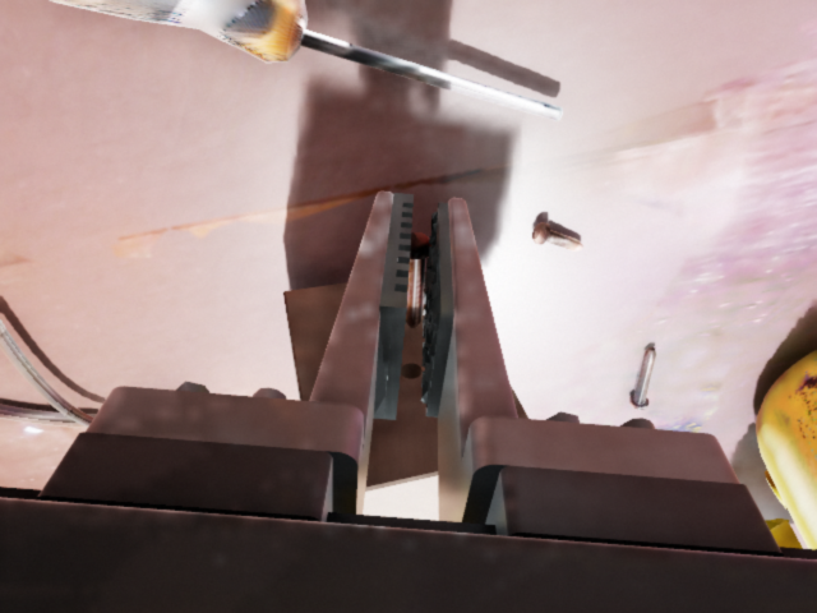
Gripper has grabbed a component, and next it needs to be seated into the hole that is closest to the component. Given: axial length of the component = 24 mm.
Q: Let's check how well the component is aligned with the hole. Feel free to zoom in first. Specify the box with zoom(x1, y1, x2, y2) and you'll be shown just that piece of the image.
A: zoom(310, 200, 510, 400)
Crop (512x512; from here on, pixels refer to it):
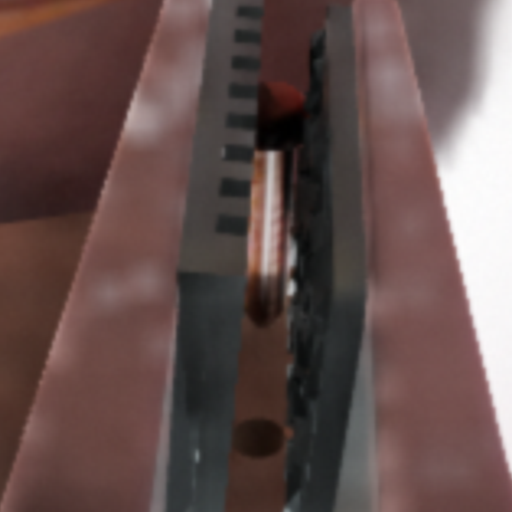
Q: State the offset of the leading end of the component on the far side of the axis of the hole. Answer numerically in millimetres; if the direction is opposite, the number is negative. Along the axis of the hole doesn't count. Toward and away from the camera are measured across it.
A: +1.9
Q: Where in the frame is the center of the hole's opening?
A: x=258, y=437
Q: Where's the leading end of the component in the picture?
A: x=263, y=320
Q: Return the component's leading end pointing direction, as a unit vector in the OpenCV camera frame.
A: [-0.02, 0.76, 0.65]
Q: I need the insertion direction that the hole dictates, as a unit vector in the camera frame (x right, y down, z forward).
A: [-0.03, 0.77, 0.64]
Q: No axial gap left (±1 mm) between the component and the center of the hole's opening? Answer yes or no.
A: No
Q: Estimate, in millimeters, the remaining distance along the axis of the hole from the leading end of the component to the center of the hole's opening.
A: 13.3 mm
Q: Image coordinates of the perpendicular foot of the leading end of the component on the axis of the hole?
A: x=263, y=334
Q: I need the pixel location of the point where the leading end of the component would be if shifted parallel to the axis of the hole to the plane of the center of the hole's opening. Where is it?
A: x=258, y=423
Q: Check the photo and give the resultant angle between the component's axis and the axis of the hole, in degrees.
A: 1°
